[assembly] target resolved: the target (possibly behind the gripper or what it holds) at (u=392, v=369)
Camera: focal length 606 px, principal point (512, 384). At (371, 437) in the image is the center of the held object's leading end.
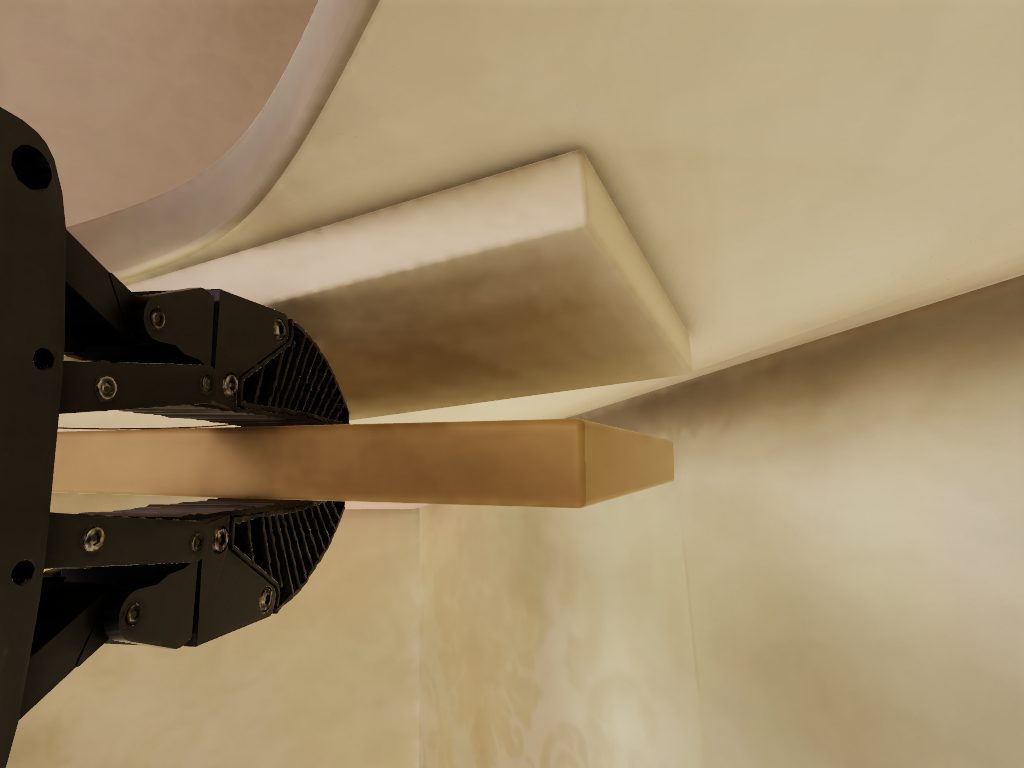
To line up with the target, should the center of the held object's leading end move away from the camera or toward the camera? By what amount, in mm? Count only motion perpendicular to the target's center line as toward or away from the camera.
away, 8.8 mm

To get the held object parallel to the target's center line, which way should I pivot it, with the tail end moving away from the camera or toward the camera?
toward

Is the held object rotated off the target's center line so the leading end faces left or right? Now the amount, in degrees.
right, 1 deg

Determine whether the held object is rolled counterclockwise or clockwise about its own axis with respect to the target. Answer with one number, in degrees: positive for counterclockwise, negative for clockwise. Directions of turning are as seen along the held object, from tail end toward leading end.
-3

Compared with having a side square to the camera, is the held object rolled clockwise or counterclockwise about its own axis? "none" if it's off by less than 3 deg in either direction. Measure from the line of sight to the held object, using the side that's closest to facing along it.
counterclockwise
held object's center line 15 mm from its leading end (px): (369, 477)
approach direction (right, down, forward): [-0.04, -0.97, 0.24]
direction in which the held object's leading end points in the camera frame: [0.00, -0.99, 0.12]
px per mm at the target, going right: 2.5
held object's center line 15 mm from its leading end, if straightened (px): (370, 477)
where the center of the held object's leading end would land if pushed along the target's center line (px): (372, 363)
